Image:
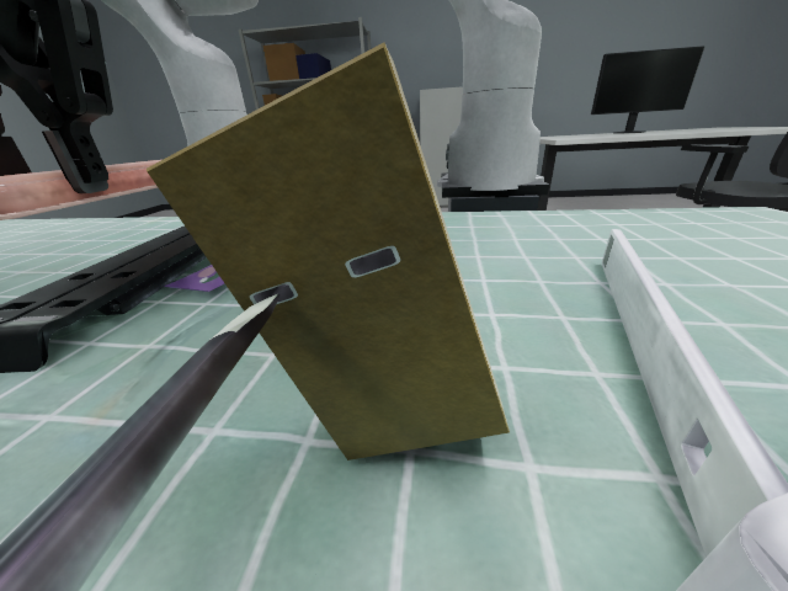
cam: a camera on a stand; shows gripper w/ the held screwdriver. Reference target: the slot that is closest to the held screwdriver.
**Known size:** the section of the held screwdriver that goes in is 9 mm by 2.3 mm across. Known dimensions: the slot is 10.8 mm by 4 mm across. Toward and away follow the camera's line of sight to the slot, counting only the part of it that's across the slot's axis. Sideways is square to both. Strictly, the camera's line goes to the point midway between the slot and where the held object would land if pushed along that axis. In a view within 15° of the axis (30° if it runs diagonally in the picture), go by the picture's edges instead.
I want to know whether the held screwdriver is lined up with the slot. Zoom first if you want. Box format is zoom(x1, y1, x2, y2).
zoom(180, 210, 370, 400)
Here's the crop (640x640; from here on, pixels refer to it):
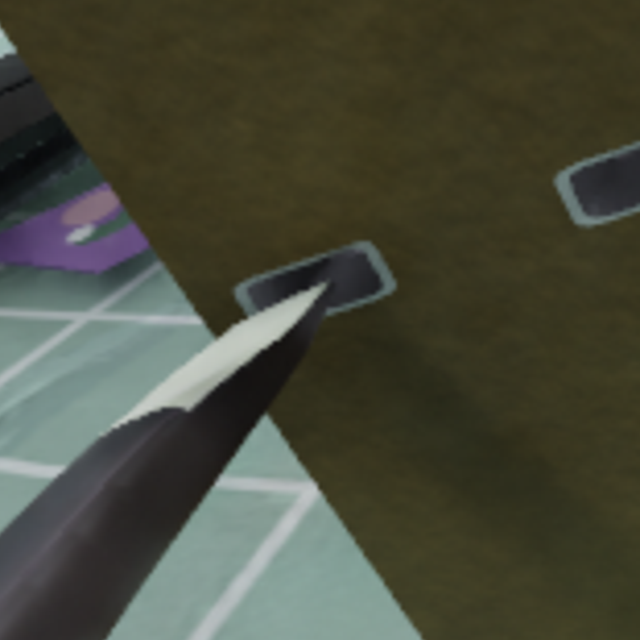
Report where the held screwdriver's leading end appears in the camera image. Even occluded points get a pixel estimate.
(286, 307)
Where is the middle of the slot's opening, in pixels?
(314, 288)
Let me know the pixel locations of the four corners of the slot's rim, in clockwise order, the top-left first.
(241, 286), (360, 244), (387, 290), (270, 330)
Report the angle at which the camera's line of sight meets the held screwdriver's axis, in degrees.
21.7°
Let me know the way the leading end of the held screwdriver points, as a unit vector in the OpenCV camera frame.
[-0.15, -0.27, 0.95]
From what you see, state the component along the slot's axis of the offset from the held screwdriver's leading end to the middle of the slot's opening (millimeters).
2.3 mm
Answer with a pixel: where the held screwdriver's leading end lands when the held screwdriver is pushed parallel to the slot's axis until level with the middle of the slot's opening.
(299, 292)
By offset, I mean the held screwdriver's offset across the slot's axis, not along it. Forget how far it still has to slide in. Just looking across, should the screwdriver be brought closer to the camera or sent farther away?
closer
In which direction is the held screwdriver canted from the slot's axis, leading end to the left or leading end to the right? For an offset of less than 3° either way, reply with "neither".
neither
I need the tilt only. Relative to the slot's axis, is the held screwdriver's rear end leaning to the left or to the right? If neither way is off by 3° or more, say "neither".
neither
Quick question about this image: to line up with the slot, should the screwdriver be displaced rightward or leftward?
It should be displaced rightward.
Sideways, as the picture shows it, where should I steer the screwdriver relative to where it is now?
Further right
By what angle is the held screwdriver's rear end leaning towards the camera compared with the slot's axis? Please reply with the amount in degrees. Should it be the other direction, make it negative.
18.3
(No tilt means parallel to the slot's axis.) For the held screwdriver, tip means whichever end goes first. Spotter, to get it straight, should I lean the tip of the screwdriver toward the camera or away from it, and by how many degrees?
Toward the camera, 18.3°
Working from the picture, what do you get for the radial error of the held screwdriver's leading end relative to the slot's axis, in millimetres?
1.3 mm
